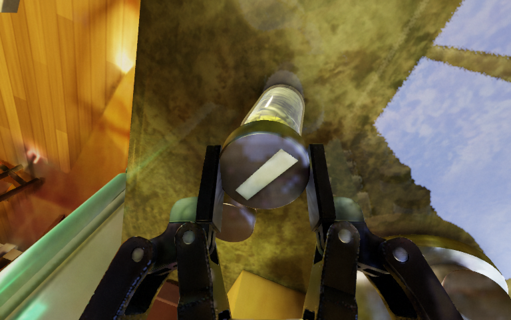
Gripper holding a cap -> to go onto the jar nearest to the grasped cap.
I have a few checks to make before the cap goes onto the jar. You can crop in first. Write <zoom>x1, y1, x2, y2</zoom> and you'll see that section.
<zoom>200, 70, 350, 220</zoom>
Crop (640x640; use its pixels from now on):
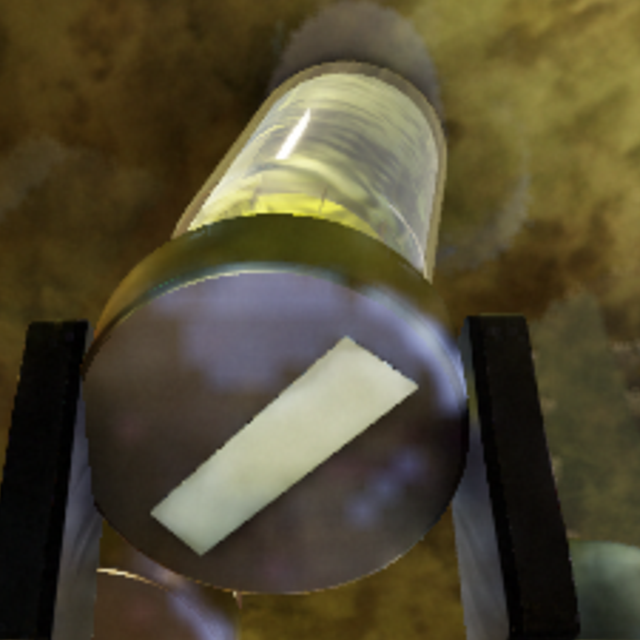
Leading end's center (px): (275, 387)
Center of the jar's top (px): (282, 325)
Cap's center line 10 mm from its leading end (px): (272, 432)
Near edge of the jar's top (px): (316, 204)
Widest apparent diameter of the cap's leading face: 375 px
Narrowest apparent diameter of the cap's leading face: 320 px
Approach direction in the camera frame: [0.17, -0.50, 0.85]
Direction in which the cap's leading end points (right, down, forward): [0.07, -0.51, 0.86]
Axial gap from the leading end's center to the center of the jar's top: 27.8 mm
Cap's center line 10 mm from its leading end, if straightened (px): (262, 431)
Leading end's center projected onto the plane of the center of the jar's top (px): (301, 291)

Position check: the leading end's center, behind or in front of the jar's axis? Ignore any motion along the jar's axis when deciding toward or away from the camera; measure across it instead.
In front

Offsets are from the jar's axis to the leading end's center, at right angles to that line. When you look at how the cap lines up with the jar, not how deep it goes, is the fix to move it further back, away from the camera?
Yes

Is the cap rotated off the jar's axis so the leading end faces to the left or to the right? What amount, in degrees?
Left, 6°

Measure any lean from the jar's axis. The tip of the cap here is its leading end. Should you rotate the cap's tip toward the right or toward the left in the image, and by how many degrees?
Toward the right, 6°

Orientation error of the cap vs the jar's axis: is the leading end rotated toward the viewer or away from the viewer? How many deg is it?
Away, 1°
